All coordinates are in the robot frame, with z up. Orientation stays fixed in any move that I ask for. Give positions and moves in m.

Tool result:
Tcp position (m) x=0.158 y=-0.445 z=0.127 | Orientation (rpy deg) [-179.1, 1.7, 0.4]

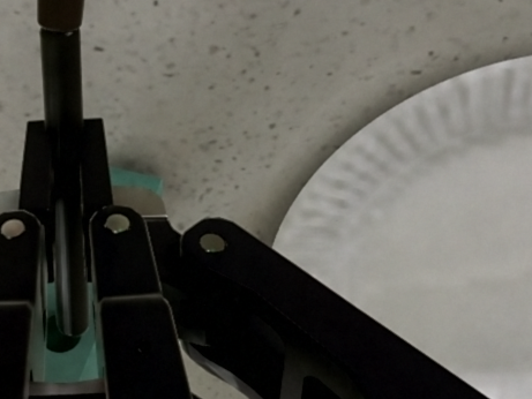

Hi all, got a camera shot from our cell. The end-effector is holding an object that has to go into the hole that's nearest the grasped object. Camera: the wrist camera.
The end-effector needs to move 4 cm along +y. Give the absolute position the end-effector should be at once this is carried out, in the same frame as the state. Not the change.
x=0.158 y=-0.405 z=0.127
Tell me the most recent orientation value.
[-179.1, 1.7, 0.4]
